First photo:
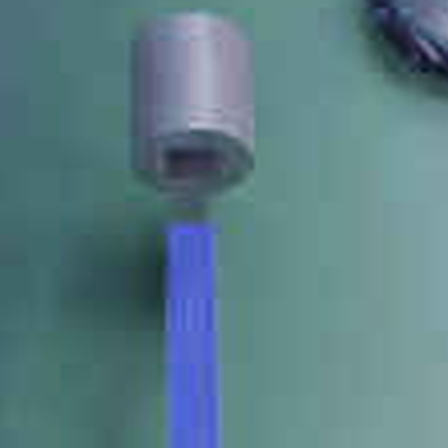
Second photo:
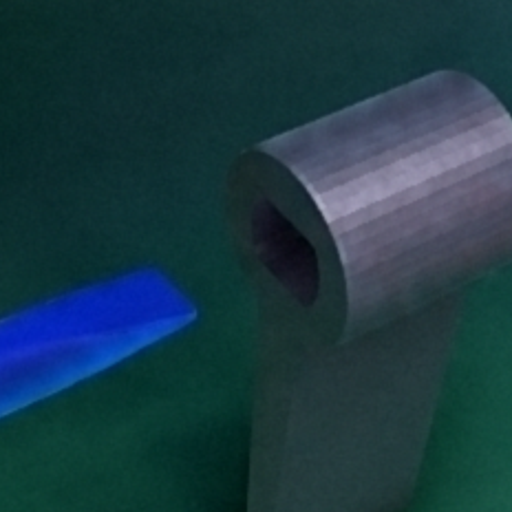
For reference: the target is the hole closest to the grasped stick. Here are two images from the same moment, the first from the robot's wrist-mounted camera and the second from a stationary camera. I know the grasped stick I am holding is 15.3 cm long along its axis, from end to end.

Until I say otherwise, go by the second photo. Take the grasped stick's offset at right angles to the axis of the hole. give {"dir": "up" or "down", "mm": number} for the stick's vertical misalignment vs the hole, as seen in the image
{"dir": "up", "mm": 1}
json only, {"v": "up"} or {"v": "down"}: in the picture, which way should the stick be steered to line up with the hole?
{"v": "down"}
